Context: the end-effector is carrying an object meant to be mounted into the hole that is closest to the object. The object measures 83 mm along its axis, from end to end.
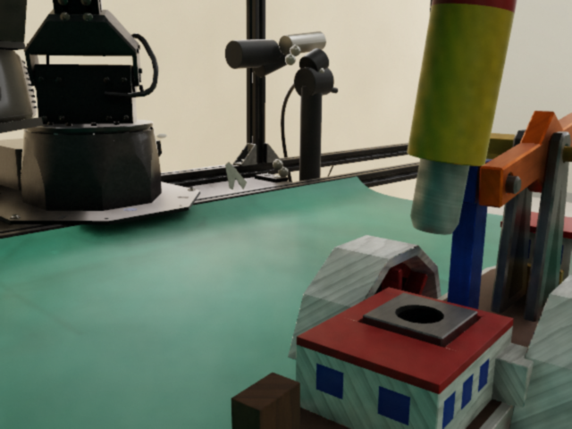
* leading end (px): (432, 229)
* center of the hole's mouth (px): (419, 313)
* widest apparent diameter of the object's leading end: 44 px
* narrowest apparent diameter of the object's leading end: 9 px
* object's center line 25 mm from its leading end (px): (447, 145)
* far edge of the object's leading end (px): (432, 224)
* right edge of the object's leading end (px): (454, 233)
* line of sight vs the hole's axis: 68°
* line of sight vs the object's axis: 78°
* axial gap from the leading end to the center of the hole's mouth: 27.0 mm
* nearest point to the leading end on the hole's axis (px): (424, 228)
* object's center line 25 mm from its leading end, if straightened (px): (438, 144)
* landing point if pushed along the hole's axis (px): (426, 314)
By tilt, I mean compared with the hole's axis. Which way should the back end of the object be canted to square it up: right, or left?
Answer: It should be canted left.
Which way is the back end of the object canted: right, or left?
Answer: It's canted right.
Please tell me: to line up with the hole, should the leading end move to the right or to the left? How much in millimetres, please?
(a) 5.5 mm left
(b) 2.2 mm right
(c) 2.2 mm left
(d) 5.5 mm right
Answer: c
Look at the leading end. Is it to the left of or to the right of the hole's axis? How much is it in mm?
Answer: 2.2 mm right
